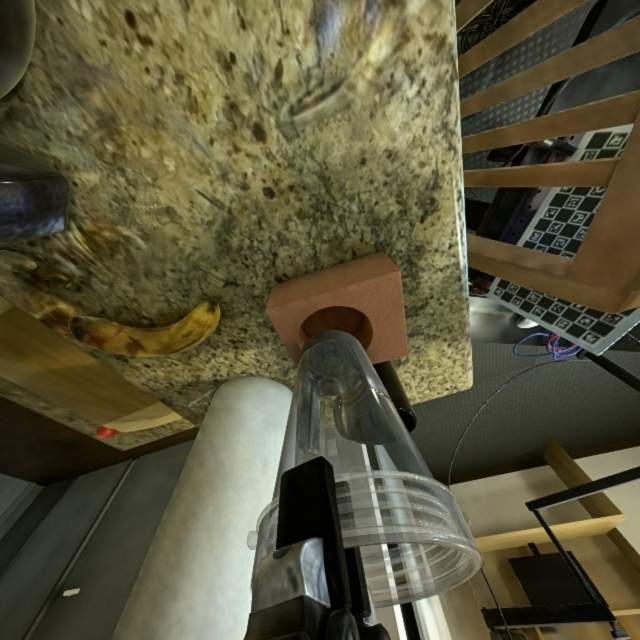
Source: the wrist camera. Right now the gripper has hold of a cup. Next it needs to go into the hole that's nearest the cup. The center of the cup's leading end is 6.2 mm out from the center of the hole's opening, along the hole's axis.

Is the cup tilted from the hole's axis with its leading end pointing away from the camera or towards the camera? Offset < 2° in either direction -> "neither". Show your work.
Leading end at [331, 356]
50 mm back along its center line: [336, 391]
If it were straight, that would be at [336, 395]
The difference has a component of 3.6 px towards the camera
At about 0.7 px/mm, that's 3.6 / 0.7 = 5.1 mm
Its back end leans asin(5.1 / 50) = 6° that way, so its leading end points away from the camera
=> away

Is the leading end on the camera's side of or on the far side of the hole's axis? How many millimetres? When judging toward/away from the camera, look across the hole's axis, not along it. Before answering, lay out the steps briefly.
Leading end at [331, 356], hole at [335, 338]
Gap along the axis ≈ 6.2 mm
Pushed straight in, it lands at [330, 352]
Its miss has a component of 13.2 px away from the camera
Scale that way ≈ 0.69 px/mm
Offset = 13.2 / 0.69 = 19.1 mm
=> far side, 19.1 mm

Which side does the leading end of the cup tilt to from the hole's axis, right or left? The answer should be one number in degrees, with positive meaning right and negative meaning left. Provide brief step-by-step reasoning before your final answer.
Leading end at [331, 356]
50 mm back along its center line: [336, 391]
If it were straight, that would be at [336, 395]
The difference has a component of 1.1 px right
At about 1.13 px/mm, that's 1.1 / 1.13 = 1.0 mm
Its back end leans asin(1.0 / 50) = 1° that way, so its leading end points left
=> -1
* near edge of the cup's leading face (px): [327, 330]
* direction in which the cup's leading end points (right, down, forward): [-0.05, -0.48, 0.88]
